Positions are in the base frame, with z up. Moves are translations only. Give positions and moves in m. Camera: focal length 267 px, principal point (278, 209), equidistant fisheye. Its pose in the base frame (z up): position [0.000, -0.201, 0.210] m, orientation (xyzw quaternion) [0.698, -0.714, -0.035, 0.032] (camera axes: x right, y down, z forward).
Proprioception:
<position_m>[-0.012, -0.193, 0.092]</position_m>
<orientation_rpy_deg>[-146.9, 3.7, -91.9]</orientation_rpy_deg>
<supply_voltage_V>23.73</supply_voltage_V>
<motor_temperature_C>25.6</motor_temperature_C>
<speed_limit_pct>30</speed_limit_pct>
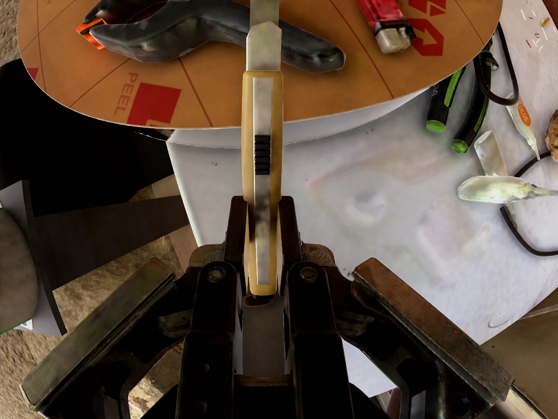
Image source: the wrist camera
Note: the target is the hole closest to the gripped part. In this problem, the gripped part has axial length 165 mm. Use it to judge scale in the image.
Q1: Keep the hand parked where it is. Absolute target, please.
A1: [-0.012, -0.193, 0.092]
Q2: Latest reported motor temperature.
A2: 25.6 C
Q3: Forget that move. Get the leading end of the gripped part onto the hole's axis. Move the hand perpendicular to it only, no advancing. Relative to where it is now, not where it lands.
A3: [0.000, 0.004, -0.001]
